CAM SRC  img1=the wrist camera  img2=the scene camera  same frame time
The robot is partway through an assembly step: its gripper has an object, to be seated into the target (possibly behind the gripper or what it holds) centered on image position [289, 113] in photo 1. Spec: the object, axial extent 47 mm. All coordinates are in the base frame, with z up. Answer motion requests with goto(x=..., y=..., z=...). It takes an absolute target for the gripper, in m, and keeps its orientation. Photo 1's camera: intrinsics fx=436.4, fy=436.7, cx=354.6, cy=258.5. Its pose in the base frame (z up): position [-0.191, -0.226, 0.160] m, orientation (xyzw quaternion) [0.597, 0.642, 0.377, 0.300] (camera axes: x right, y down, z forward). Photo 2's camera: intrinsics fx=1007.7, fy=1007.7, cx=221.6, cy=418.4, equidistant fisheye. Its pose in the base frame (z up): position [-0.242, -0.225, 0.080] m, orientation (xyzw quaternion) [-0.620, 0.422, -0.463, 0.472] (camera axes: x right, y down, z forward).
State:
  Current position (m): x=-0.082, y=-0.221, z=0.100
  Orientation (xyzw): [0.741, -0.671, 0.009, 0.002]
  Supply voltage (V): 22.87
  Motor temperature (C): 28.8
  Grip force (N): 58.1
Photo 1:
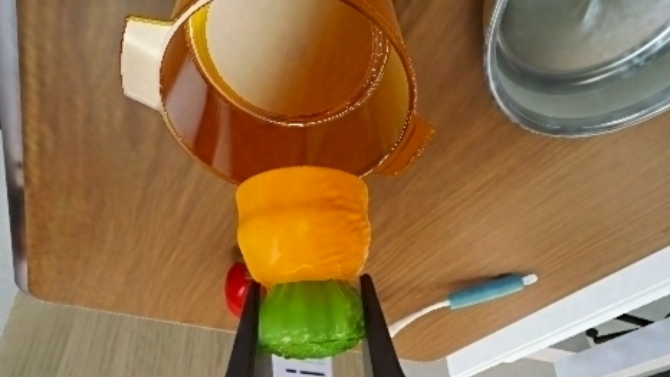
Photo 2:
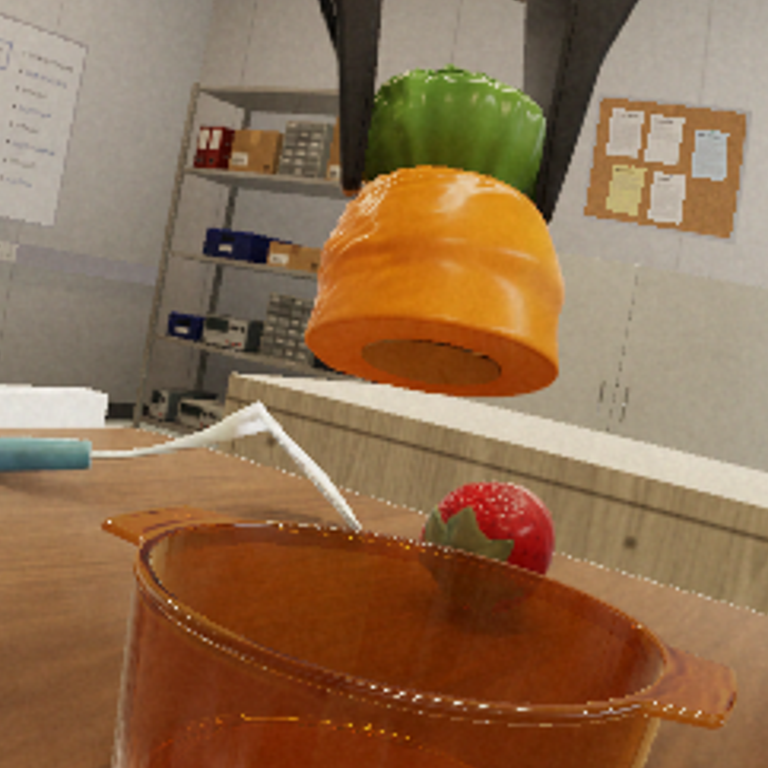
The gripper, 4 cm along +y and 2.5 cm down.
goto(x=-0.082, y=-0.181, z=0.075)
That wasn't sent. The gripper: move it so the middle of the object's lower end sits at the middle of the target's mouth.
goto(x=-0.082, y=-0.225, z=0.066)
